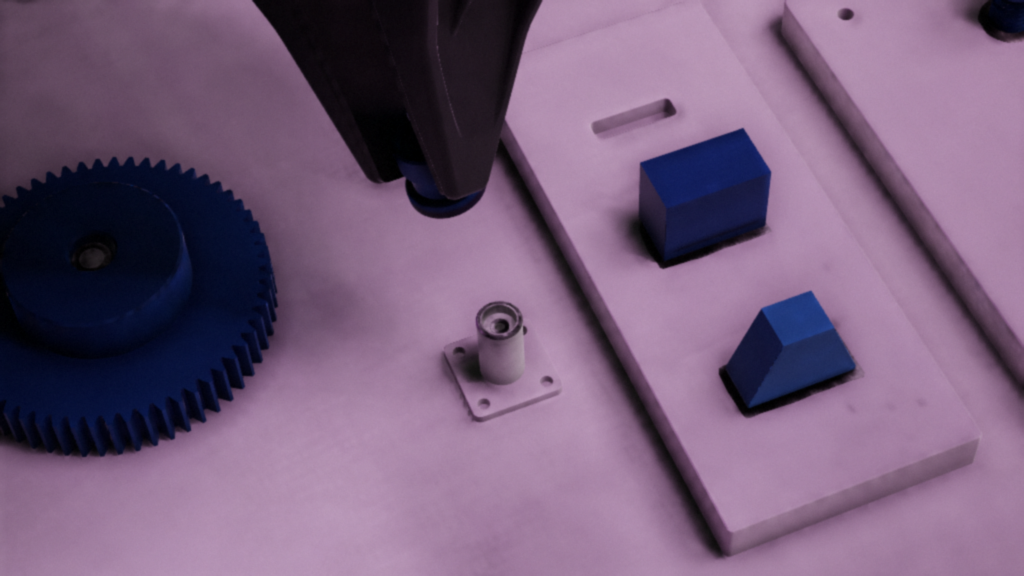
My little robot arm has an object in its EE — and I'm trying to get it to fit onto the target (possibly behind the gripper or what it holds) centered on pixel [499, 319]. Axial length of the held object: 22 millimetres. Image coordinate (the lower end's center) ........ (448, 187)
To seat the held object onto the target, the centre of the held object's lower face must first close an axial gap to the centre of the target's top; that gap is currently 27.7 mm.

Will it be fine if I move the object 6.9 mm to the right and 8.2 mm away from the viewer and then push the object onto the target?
Not yet. That move goes the wrong way. Tilt the object's tail end 10.9 degrees to the right, pivoting on its lower end. Move the object 6.9 mm to the right and 8.2 mm toward the viewer. Then guide it straight on.
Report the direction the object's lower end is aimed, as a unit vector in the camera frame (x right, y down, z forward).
[0.22, 0.57, 0.79]
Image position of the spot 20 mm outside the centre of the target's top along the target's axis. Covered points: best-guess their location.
(494, 250)
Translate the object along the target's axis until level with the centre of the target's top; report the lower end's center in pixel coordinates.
(457, 285)
